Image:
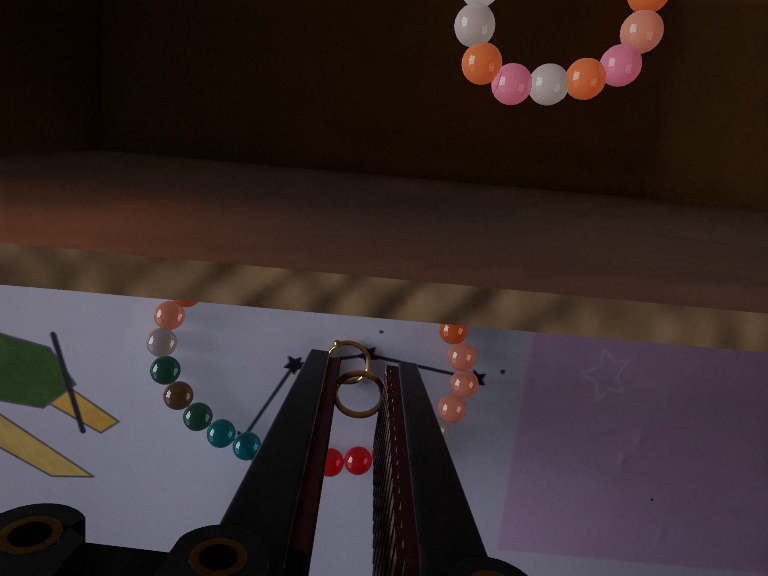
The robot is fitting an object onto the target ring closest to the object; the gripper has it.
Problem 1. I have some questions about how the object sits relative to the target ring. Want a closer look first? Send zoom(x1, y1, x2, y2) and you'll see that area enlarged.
zoom(320, 290, 460, 430)
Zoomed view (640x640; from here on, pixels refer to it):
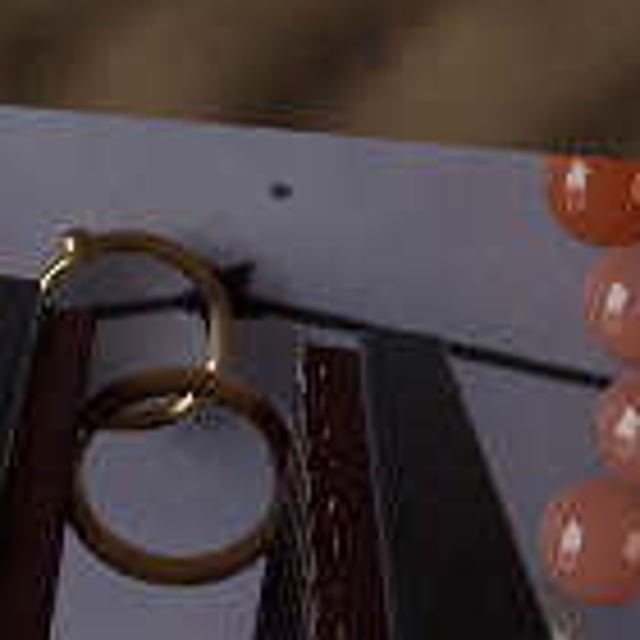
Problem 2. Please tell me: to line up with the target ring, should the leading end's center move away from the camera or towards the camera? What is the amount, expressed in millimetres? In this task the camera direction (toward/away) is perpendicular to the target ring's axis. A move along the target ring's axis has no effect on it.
towards, 0.4 mm
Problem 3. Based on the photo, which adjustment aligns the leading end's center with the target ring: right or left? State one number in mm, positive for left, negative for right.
4.3
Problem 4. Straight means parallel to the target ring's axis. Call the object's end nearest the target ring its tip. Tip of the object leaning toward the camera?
Yes
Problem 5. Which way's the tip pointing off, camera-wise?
Toward the camera.
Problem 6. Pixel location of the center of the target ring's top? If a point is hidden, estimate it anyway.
(122, 332)
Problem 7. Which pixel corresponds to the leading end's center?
(186, 464)
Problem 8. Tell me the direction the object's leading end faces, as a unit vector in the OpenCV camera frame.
[0.00, -0.33, 0.94]
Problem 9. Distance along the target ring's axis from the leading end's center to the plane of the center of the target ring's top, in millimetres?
18.1 mm
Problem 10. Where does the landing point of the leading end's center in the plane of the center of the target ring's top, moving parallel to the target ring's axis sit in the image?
(194, 346)
